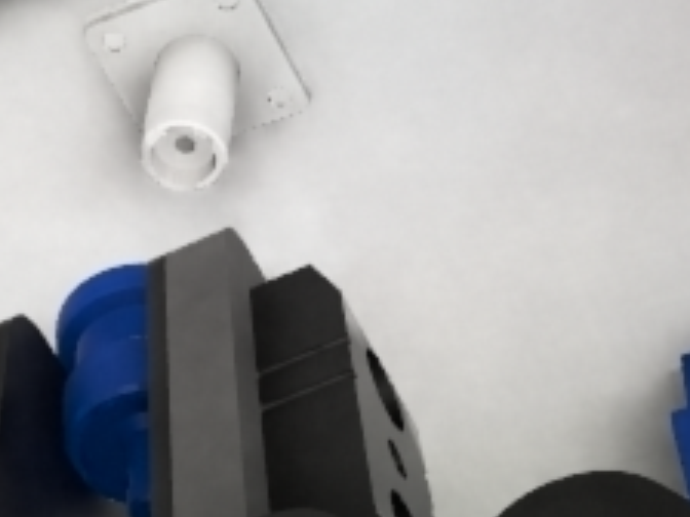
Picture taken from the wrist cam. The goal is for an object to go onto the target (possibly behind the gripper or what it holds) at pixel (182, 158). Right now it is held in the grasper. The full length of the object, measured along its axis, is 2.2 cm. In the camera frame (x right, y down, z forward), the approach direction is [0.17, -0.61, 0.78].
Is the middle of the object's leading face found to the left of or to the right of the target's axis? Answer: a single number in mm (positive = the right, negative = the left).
-1.2

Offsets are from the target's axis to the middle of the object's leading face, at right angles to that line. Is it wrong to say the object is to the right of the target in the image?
Yes

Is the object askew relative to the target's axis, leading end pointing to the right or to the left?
Left

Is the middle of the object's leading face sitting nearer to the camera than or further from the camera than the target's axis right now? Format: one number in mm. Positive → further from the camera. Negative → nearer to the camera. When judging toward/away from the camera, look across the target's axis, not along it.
-4.1

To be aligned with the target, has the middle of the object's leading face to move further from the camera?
Yes
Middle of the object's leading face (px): (141, 325)
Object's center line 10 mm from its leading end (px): (146, 408)
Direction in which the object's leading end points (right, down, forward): [0.02, -0.60, 0.80]

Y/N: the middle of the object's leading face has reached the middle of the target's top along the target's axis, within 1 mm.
No
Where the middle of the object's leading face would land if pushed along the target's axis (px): (175, 121)
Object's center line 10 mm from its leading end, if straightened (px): (127, 408)
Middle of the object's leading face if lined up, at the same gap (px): (150, 364)
